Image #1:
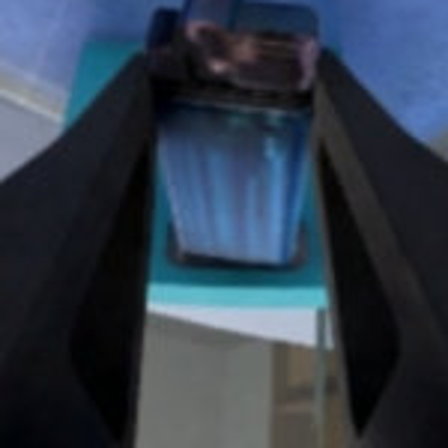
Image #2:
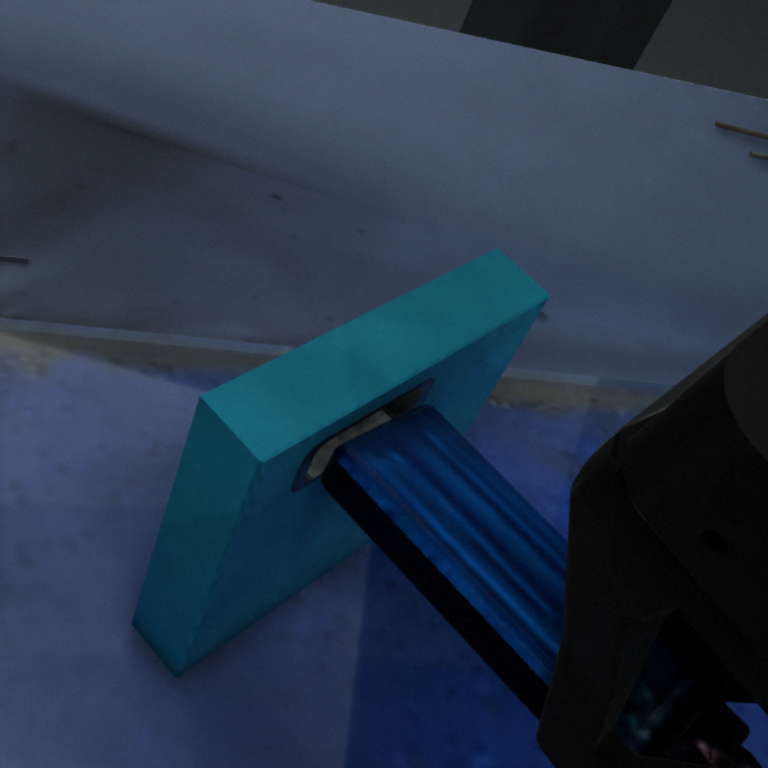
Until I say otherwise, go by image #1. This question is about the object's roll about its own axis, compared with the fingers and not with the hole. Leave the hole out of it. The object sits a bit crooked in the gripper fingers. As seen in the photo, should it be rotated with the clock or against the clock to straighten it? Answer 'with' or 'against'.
against
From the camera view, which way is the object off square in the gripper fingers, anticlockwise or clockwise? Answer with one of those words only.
clockwise
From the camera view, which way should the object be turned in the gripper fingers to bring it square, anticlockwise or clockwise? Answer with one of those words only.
anticlockwise
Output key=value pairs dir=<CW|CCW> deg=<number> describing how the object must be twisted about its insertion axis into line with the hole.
dir=CCW deg=7
